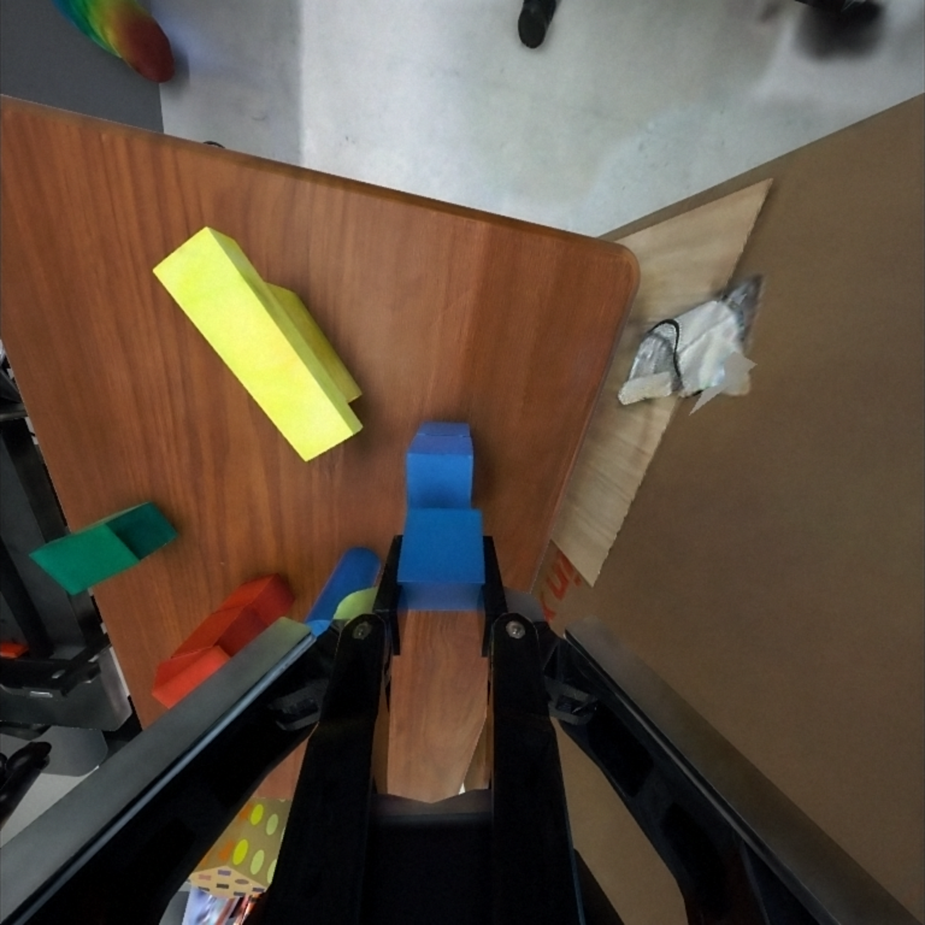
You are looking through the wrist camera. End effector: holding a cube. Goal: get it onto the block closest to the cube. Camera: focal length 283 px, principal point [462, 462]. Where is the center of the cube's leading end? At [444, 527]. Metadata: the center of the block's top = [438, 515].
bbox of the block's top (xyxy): [405, 452, 474, 567]
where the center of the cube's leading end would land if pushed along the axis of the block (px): [445, 514]
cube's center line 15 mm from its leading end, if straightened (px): [442, 550]

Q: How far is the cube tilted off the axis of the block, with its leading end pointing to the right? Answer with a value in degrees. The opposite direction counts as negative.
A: -3

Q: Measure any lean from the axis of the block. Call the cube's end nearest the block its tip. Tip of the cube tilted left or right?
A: Left

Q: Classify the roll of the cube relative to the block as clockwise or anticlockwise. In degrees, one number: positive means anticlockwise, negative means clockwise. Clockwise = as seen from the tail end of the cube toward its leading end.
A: 0

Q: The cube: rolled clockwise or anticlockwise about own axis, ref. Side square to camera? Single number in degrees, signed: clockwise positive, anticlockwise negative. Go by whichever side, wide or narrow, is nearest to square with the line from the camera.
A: -1

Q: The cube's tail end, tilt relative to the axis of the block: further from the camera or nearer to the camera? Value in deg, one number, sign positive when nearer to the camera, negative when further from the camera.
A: -25

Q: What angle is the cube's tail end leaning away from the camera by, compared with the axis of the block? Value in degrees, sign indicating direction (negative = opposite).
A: +25

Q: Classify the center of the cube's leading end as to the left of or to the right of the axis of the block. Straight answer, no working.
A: right

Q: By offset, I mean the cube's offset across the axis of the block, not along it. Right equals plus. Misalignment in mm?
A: 3.0 mm
